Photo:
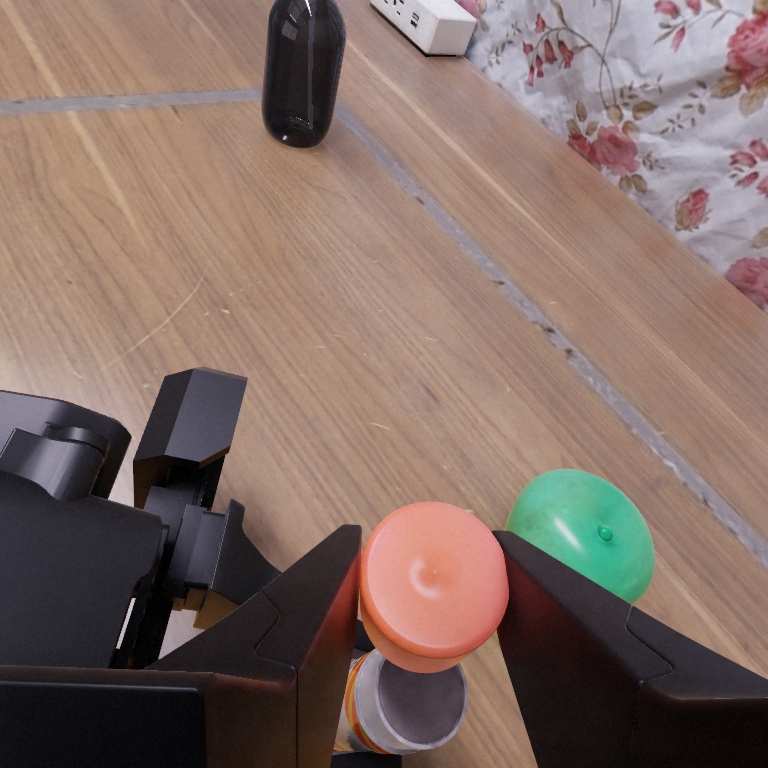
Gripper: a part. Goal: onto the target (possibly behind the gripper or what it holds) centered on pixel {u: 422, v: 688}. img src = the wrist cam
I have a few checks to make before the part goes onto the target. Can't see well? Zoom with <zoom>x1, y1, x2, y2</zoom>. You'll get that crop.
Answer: <zoom>170, 418, 520, 768</zoom>
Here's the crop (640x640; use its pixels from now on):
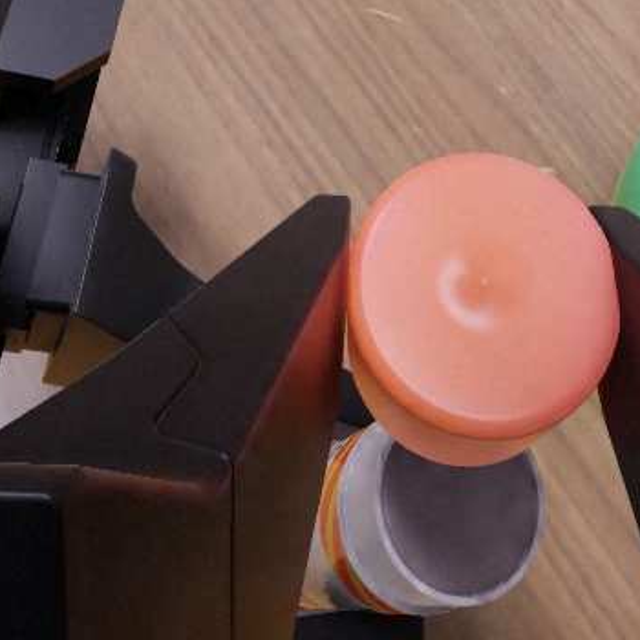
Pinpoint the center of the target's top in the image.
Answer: (461,495)
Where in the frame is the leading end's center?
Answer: (462,334)
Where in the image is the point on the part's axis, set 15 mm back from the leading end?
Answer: (474,305)
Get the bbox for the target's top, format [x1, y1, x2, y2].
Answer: [374, 395, 545, 606]
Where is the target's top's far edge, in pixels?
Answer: (536,458)
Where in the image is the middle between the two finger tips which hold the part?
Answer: (445,244)
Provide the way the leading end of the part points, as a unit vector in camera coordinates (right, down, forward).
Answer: [-0.02, 0.56, 0.83]
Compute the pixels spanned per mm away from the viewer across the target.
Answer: 7.0
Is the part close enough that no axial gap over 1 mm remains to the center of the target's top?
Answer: no
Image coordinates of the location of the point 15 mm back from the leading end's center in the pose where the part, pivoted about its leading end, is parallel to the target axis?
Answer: (508,303)
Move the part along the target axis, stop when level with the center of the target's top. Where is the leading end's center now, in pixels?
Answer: (397,378)
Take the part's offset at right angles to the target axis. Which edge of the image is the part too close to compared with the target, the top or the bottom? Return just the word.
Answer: top
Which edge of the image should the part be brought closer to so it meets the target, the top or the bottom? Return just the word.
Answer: bottom
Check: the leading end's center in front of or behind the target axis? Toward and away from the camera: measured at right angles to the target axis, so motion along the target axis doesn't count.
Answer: in front
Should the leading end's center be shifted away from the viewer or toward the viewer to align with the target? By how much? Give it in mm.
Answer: 3.0 mm away
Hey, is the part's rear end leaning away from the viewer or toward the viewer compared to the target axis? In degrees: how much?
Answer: 13° toward
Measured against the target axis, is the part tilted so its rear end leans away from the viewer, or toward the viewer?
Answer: toward
